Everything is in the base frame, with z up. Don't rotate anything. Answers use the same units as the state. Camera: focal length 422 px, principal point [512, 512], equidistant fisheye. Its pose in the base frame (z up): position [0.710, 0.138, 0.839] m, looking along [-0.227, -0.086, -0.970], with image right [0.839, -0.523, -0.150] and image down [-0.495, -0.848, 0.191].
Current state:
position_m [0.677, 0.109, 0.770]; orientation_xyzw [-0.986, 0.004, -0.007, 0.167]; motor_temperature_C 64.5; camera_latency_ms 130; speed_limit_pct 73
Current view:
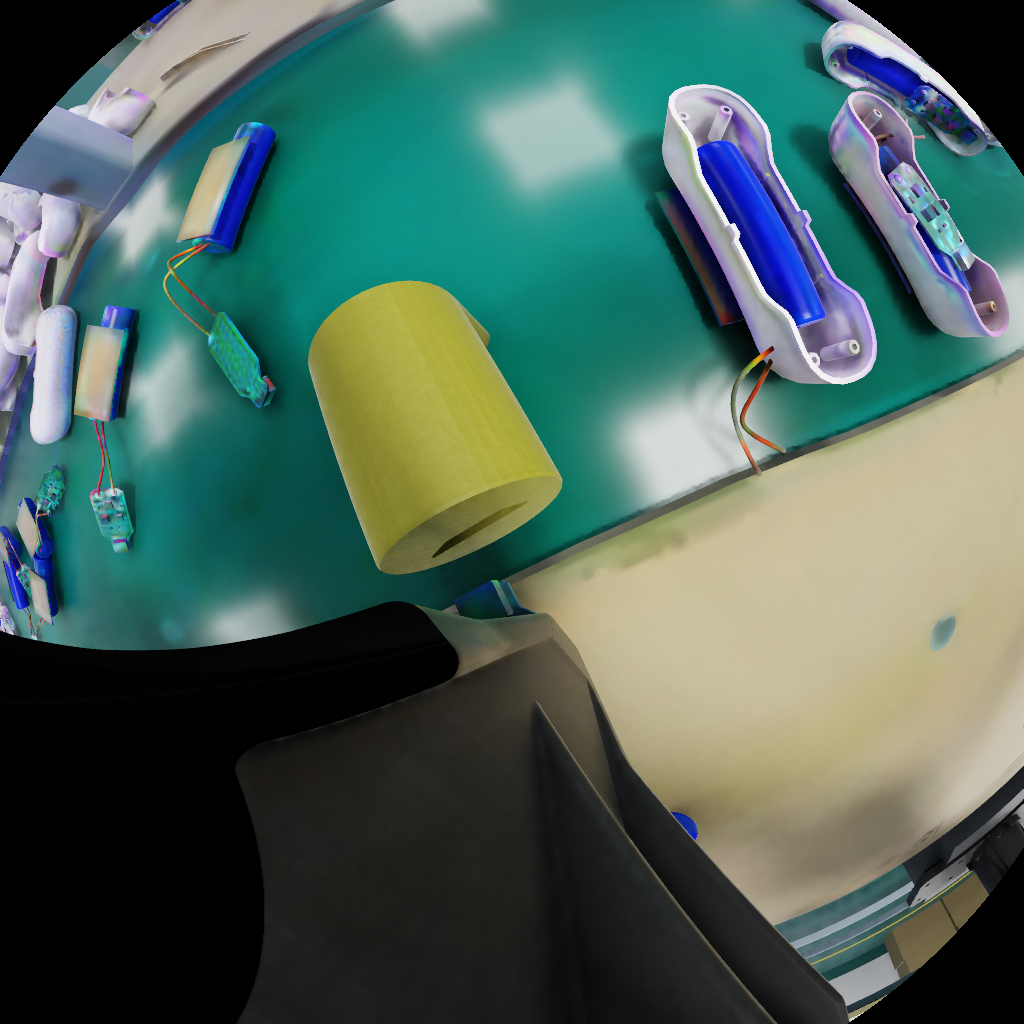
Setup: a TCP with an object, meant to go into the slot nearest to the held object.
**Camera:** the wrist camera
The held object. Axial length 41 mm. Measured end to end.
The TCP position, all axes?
[0.677, 0.109, 0.770]
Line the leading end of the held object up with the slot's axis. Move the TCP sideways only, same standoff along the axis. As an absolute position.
[0.683, 0.110, 0.774]
